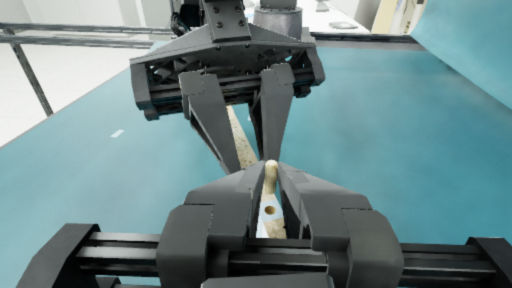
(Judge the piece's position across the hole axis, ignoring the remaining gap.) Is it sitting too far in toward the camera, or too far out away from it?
Too far out away from it
